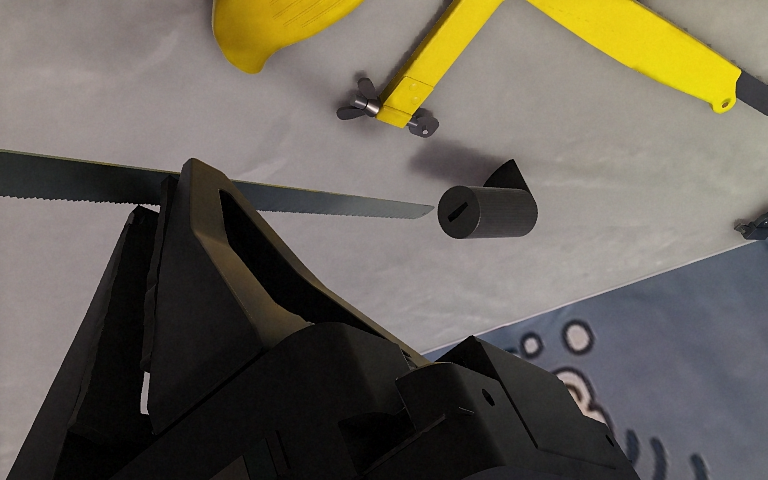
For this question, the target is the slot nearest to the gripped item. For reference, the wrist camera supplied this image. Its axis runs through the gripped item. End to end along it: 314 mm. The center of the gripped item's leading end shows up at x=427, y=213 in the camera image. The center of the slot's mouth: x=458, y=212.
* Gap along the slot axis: 29.0 mm
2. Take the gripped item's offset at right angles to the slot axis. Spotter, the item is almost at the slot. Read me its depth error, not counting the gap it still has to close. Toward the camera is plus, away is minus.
+2.8 mm
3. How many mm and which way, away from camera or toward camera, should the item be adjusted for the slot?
2.8 mm away from the camera.
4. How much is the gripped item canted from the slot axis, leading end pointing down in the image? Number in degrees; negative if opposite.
1
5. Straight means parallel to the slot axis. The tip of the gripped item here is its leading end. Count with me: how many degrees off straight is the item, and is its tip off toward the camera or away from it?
22 degrees, away from the camera.
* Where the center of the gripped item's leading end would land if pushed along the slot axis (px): x=462, y=213
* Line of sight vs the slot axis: 37 deg
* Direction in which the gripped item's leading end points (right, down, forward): [0.35, -0.01, 0.94]
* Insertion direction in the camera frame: [0.67, -0.02, 0.74]
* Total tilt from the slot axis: 22 deg
